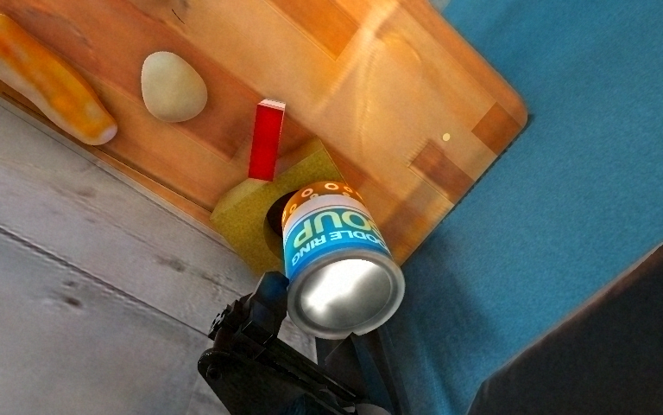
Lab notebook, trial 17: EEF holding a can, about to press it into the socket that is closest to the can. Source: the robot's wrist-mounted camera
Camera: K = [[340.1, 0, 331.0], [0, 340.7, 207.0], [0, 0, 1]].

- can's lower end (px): (325, 219)
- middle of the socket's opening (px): (306, 229)
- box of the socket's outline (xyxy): [263, 189, 348, 266]
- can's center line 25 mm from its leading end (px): (330, 239)
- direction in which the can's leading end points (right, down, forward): [-0.16, -0.49, 0.85]
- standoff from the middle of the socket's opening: 7.9 mm
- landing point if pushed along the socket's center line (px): (323, 215)
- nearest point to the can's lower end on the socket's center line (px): (306, 233)
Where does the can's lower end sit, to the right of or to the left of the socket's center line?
right
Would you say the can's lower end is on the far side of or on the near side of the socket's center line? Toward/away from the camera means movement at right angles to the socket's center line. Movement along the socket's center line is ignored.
near side
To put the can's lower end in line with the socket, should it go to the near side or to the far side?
far side
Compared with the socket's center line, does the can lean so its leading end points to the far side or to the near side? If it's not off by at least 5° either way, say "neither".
near side
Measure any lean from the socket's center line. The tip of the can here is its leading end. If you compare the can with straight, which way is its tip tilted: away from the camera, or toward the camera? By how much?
Toward the camera, 8.9 degrees
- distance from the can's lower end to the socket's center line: 17.4 mm
